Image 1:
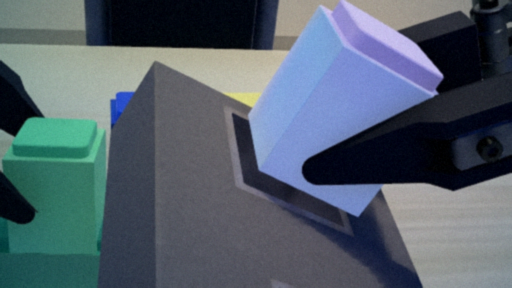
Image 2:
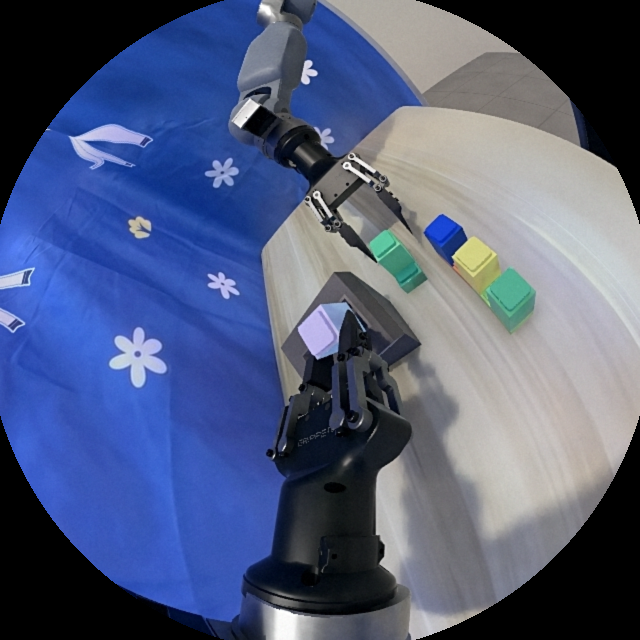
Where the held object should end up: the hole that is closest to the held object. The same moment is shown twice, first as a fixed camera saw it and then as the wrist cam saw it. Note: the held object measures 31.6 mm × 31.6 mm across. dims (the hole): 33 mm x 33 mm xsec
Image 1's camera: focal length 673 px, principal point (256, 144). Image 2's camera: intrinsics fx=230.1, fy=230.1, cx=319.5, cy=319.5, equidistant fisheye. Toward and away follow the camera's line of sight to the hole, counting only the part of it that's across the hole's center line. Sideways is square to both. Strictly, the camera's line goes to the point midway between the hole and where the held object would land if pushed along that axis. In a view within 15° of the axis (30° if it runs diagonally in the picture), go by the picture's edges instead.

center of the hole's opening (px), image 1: (286, 167)
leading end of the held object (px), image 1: (300, 163)
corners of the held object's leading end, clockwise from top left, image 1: (247, 114), (335, 158), (358, 217), (258, 170)
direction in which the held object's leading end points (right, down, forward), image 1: [-0.52, 0.77, 0.37]
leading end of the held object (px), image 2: (344, 326)
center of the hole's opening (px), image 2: (345, 323)
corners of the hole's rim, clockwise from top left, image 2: (344, 298), (368, 325), (346, 347), (325, 321)
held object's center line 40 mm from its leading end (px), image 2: (317, 333)
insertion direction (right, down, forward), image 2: [0.64, -0.17, 0.75]
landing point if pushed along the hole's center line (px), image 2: (346, 325)
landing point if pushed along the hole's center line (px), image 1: (293, 172)
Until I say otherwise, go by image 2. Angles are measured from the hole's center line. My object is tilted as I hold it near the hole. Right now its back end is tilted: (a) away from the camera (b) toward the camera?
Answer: b
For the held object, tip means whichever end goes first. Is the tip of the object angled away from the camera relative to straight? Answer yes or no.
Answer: yes
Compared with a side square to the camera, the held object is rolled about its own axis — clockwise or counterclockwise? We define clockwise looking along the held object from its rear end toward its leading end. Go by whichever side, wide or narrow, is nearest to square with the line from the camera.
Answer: counterclockwise
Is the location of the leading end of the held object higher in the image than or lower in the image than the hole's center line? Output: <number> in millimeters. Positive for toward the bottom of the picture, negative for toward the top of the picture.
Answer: 2
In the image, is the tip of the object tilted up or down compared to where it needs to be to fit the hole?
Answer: down
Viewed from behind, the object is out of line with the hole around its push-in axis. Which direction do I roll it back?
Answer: Counterclockwise
